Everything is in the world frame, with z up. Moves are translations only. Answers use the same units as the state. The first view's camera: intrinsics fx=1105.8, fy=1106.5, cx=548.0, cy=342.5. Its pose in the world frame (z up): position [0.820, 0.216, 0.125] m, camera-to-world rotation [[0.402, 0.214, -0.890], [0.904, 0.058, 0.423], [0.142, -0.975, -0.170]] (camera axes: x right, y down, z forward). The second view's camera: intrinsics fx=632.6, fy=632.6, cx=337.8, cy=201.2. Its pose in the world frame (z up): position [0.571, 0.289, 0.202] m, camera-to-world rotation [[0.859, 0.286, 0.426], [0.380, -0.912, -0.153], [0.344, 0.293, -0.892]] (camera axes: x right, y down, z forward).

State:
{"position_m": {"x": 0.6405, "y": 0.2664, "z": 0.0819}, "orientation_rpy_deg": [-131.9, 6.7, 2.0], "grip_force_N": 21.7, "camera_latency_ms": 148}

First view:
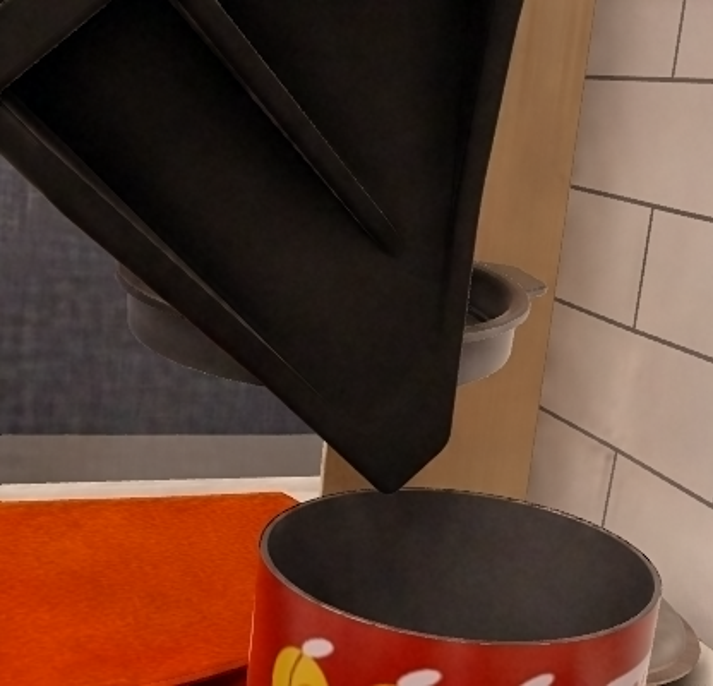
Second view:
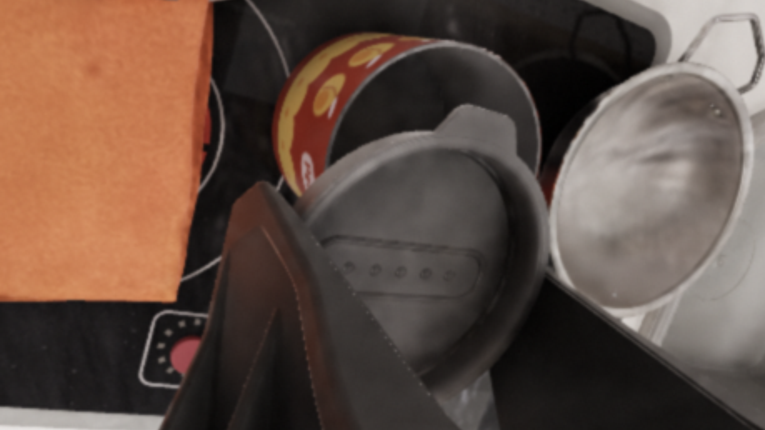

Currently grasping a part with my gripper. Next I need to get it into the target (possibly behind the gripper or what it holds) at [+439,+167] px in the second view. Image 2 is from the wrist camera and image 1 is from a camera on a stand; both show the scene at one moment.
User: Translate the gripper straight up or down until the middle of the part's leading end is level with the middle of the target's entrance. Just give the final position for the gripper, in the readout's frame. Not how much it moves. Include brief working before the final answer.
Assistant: Now at {"x": 0.6405, "y": 0.2664, "z": 0.0819}
Move by {"x": 0.0000, "y": 0.0000, "z": -0.0313}
x: 0.6405 + 0.0000 = 0.6405
y: 0.2664 + 0.0000 = 0.2664
z: 0.0819 - 0.0313 = 0.0506
Answer: {"x": 0.6405, "y": 0.2664, "z": 0.0506}
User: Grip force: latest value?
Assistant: 21.7 N
